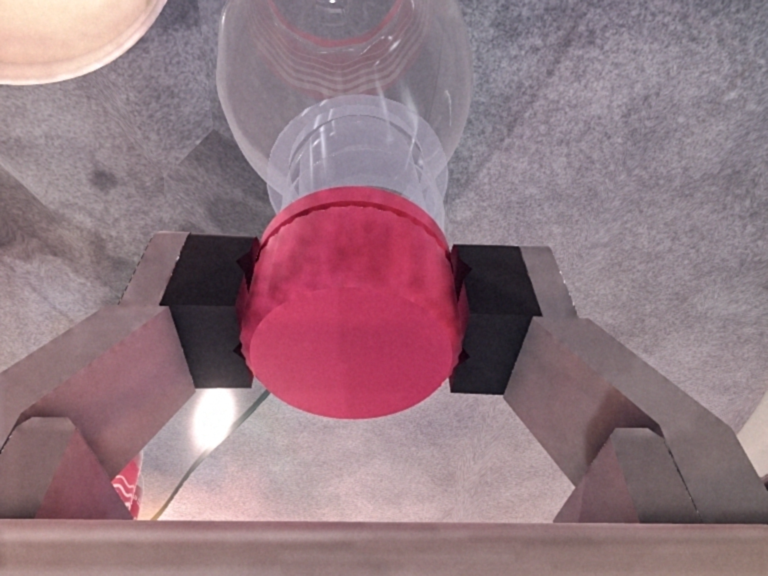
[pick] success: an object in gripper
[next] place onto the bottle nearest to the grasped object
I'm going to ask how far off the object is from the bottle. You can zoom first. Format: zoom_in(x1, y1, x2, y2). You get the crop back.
zoom_in(180, 80, 520, 420)
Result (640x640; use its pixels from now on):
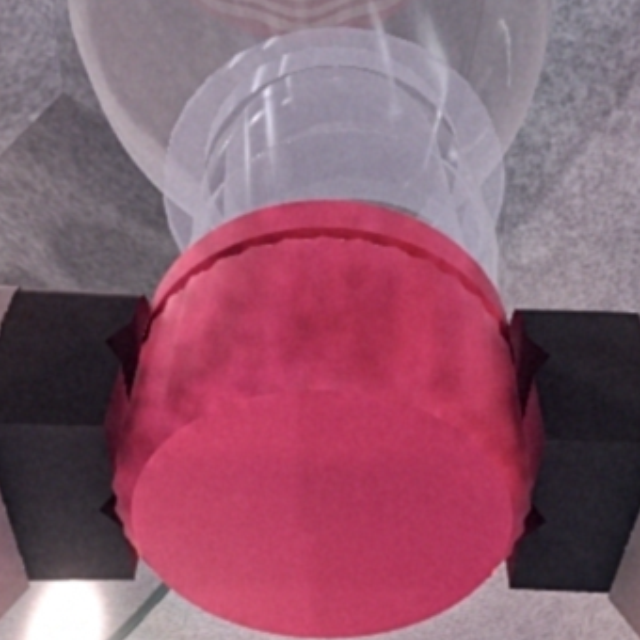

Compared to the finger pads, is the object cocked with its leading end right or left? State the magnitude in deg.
0°

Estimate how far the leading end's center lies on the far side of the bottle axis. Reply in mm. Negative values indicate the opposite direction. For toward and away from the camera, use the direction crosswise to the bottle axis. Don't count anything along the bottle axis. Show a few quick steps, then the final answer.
Leading end at (329, 357), bottle at (348, 309)
Gap along the axis ≈ 1.4 mm
Pushed straight on, it lands at (328, 346)
Its miss has a component of 35.4 px away from the camera
Scale that way ≈ 9.0 px/mm
Offset = 35.4 / 9.0 = 3.9 mm
Final answer: +3.9

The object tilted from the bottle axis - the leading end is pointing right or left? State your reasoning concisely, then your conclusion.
Leading end at (329, 357)
10 mm back along its center line: (326, 438)
If it were straight, that would be at (336, 440)
The difference has a component of 9.7 px left
At about 12.74 px/mm, that's 9.7 / 12.74 = 0.8 mm
Its rear end leans asin(0.8 / 10) = 5° that way, so its leading end points right
Final answer: Right

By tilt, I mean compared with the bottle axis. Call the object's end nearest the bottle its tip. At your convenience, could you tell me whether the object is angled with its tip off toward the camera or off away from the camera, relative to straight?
Away
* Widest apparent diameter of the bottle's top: 303 px
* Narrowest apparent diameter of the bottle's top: 238 px
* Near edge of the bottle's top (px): (337, 176)
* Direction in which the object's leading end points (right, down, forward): [-0.02, -0.67, 0.74]
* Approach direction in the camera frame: [-0.10, -0.68, 0.72]
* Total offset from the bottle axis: 4.4 mm
